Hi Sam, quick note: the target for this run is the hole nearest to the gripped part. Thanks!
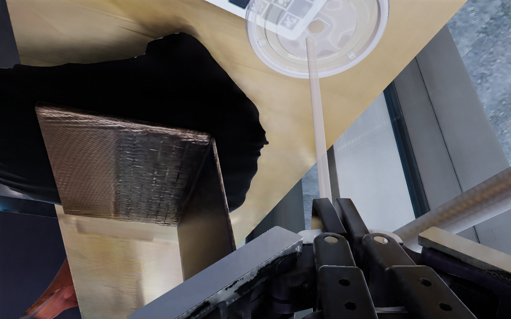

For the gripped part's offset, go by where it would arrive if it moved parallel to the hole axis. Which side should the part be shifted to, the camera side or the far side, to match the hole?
The far side, 4 mm.
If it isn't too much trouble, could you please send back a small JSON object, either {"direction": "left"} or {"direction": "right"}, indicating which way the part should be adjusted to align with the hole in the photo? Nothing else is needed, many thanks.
{"direction": "right"}
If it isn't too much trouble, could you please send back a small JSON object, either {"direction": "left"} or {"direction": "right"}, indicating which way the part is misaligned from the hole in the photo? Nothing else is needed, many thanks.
{"direction": "left"}
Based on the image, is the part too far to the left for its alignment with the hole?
Yes
